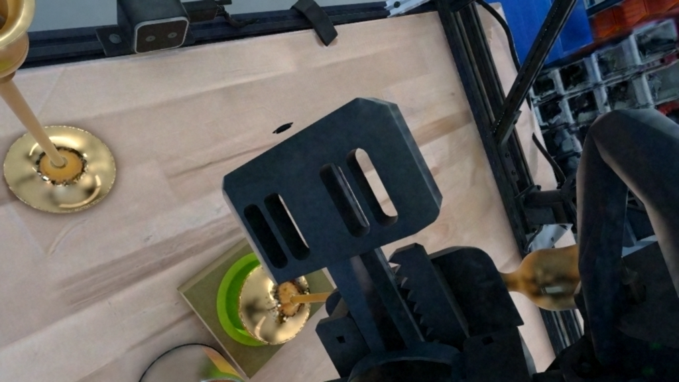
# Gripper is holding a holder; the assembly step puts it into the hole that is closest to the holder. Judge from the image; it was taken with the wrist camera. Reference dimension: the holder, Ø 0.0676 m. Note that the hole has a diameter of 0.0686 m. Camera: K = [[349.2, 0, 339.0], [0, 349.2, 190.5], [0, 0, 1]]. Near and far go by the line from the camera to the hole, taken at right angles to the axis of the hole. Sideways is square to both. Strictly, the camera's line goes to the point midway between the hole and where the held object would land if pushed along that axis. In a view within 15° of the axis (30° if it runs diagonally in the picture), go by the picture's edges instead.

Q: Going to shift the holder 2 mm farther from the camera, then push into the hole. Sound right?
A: No. That move goes the wrong way. Tilt the holder's rear end 12 deg down in the image and 2 deg closer to the camera, pivoting on its leading end. Move the holder 2 mm closer to the camera. Then slide it straight in.
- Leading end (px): (275, 301)
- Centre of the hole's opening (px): (264, 297)
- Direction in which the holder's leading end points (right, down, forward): [-0.63, 0.27, 0.73]
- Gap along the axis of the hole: 22 mm
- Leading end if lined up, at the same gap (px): (273, 300)
